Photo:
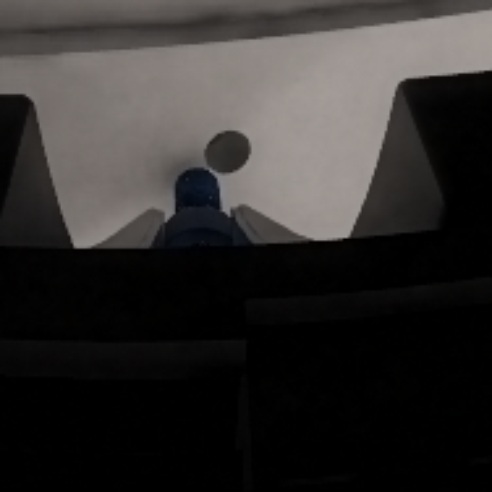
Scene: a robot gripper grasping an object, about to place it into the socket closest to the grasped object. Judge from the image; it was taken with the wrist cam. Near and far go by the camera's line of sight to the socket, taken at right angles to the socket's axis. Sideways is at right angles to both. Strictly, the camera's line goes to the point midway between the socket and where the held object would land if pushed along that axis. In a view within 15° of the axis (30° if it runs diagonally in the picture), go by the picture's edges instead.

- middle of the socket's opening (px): [227, 152]
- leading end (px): [196, 186]
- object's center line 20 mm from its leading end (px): [199, 236]
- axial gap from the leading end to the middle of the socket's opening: 3.5 mm
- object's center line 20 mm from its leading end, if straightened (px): [230, 233]
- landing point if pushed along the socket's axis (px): [191, 178]
